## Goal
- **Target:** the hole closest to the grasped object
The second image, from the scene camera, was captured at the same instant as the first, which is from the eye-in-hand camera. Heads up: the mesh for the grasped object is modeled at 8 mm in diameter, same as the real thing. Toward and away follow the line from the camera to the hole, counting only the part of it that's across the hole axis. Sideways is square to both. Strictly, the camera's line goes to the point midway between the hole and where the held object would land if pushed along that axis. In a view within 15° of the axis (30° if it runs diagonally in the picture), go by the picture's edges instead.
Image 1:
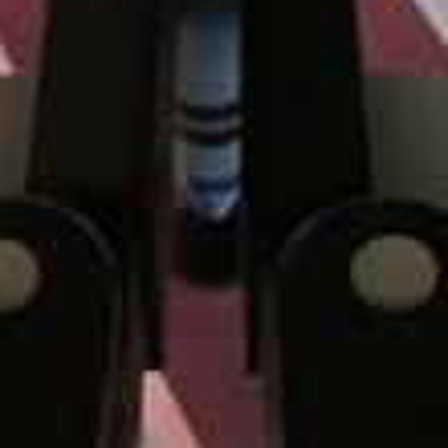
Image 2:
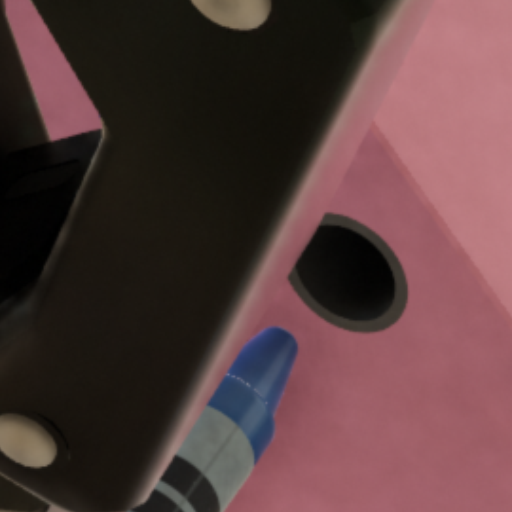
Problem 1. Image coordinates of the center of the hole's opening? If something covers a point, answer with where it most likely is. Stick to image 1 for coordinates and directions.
[213, 243]

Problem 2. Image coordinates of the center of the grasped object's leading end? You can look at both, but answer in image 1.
[213, 210]

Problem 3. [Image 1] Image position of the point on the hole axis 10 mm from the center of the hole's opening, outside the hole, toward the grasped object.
[211, 206]

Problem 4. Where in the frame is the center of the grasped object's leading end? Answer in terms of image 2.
[284, 336]

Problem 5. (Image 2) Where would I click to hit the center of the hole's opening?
[344, 273]

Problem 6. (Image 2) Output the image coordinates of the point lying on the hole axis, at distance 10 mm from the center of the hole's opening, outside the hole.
[284, 342]

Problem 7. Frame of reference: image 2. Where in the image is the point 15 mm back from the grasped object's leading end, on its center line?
[194, 459]

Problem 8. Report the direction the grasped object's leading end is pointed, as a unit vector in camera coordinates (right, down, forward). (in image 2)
[0.42, -0.62, 0.67]

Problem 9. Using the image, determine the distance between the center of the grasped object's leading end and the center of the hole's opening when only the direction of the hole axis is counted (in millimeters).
9.4 mm

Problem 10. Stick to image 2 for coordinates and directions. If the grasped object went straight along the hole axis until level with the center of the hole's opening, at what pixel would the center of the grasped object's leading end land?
[342, 270]

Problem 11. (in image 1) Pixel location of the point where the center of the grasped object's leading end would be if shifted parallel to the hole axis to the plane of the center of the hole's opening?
[214, 245]

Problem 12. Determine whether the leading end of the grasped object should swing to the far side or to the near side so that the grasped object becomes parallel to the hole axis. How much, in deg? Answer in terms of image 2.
Far side, 3.7 degrees

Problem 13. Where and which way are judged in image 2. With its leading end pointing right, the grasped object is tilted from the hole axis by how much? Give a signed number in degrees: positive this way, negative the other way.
-3.9

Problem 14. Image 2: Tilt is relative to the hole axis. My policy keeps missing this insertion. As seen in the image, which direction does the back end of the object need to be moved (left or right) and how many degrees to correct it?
Left, 3.9 degrees
